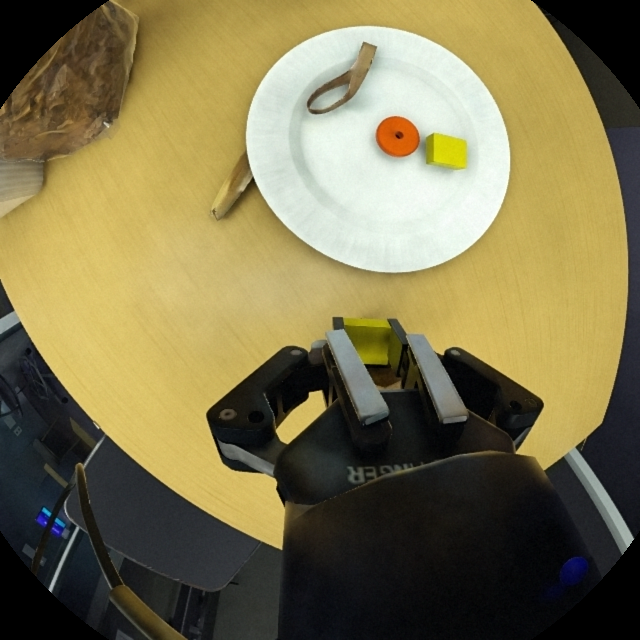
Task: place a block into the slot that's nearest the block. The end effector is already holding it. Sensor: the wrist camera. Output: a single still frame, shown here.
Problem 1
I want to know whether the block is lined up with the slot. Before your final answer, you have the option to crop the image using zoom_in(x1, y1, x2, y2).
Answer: zoom_in(270, 270, 420, 420)
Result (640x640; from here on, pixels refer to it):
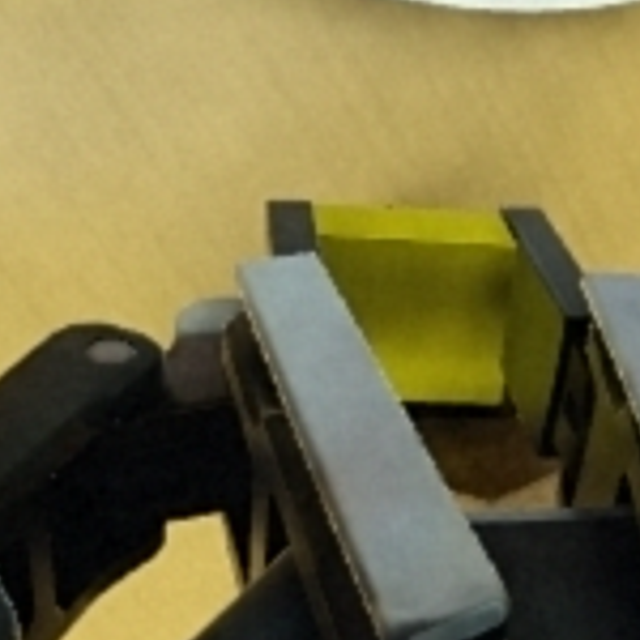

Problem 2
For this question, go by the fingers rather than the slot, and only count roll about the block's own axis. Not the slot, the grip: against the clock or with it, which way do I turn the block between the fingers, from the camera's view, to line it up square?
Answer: against

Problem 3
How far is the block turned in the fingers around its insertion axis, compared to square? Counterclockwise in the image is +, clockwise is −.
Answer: -5.6°

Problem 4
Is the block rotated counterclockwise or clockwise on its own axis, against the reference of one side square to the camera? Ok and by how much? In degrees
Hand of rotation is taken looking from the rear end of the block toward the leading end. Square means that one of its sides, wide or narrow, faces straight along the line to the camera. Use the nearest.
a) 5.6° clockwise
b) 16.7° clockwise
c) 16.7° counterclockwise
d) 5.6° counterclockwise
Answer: d

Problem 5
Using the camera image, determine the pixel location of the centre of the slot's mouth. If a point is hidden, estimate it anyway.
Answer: (454, 394)

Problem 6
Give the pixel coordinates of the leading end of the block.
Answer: (396, 381)

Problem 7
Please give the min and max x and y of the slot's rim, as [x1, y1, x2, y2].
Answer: [346, 370, 564, 420]

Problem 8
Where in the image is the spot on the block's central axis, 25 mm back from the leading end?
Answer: (411, 235)

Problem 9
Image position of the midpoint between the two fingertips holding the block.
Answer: (398, 261)

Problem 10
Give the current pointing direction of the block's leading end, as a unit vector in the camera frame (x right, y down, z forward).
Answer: [-0.02, 0.92, 0.39]

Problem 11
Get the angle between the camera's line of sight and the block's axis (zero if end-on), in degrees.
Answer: 59.1°

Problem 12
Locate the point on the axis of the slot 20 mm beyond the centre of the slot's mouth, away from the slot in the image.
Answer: (469, 282)

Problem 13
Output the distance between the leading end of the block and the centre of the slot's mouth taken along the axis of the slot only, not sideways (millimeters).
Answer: 2.4 mm

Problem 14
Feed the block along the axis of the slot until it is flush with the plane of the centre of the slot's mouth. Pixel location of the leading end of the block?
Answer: (395, 393)

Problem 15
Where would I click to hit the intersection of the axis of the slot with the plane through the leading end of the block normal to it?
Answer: (456, 381)

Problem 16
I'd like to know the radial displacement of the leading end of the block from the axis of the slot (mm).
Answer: 9.5 mm
